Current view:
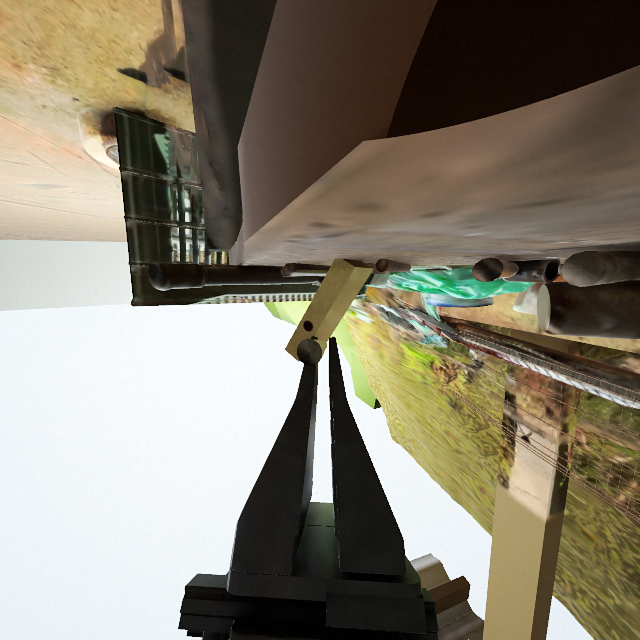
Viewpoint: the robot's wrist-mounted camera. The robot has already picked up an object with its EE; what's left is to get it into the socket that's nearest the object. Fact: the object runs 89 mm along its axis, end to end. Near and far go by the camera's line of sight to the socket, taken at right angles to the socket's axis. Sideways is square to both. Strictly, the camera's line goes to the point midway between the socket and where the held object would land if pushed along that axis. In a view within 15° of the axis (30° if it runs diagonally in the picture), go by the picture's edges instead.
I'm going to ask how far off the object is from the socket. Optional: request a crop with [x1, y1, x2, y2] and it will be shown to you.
[280, 290, 390, 400]
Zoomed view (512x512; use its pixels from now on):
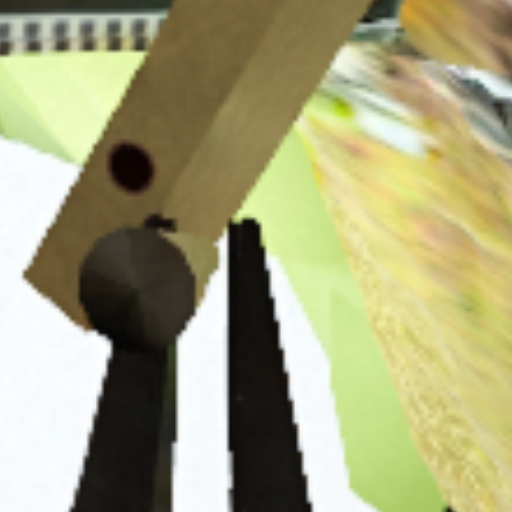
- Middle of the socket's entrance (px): [131, 167]
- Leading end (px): [198, 258]
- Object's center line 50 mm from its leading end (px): [178, 268]
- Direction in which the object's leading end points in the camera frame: [0.04, 0.09, 1.00]
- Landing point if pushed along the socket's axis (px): [235, 236]

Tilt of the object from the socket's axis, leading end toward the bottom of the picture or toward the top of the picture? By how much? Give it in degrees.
Down, 3 deg

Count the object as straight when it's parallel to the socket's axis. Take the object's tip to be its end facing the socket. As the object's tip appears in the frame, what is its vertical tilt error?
Tip tilted down

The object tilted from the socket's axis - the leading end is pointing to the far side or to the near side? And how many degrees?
Far side, 28 deg

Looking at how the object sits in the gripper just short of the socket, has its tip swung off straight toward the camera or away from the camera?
Its tip has swung 28° away from the camera.

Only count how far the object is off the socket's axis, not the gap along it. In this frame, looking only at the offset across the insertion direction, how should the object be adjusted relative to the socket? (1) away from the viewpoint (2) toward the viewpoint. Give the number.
1
